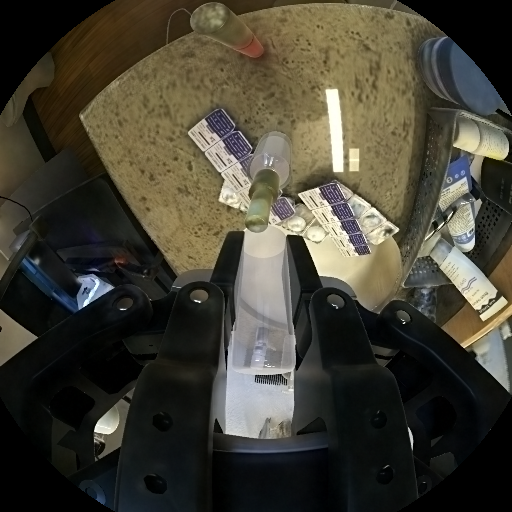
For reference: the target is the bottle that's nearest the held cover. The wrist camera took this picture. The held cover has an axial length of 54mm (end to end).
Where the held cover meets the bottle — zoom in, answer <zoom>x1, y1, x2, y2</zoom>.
<zoom>170, 170, 360, 360</zoom>
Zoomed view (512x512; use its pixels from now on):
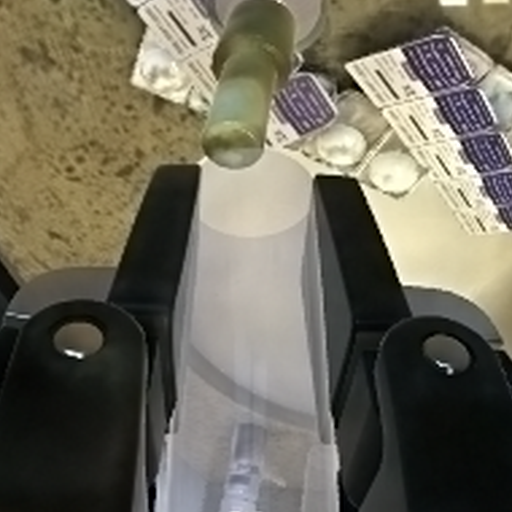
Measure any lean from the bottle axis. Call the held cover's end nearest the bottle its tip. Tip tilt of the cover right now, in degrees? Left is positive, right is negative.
+8°
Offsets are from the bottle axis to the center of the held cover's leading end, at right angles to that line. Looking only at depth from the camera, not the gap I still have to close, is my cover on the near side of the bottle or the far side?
It's on the near side.
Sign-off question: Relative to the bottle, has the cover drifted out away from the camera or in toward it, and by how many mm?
In toward the camera, 3 mm
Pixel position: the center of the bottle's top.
(231, 148)
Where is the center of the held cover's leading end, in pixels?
(251, 195)
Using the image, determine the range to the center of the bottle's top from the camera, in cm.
10.2 cm
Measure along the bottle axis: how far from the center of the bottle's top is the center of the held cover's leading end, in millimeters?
14 mm
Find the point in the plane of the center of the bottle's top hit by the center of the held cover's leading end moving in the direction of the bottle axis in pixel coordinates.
(261, 142)
